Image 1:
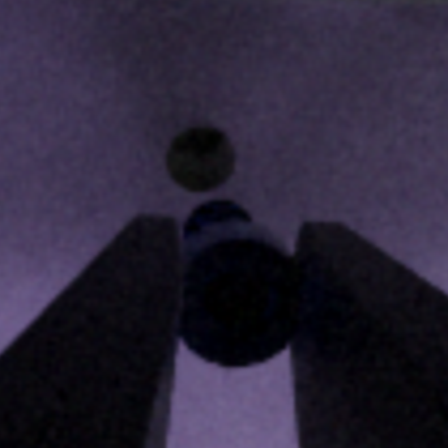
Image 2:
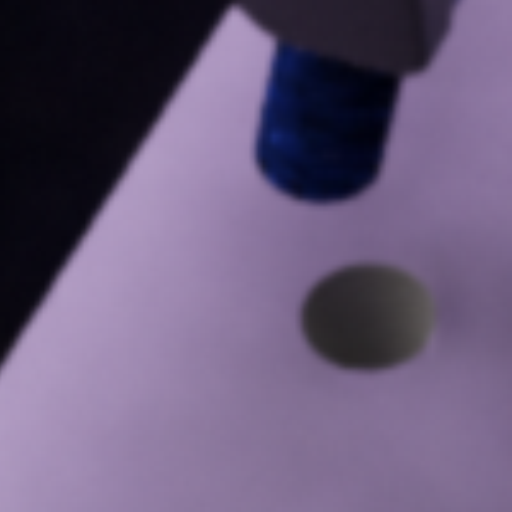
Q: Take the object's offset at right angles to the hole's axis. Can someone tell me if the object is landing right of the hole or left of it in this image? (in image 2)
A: It's landing left of it.
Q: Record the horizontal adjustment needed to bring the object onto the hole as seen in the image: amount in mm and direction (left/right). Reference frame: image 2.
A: 3 mm right
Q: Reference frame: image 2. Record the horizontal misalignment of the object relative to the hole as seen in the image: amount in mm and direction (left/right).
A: 3 mm left
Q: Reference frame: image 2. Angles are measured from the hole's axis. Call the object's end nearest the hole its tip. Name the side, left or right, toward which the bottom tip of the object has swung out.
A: left
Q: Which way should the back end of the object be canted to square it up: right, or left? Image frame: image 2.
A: It should be canted left.
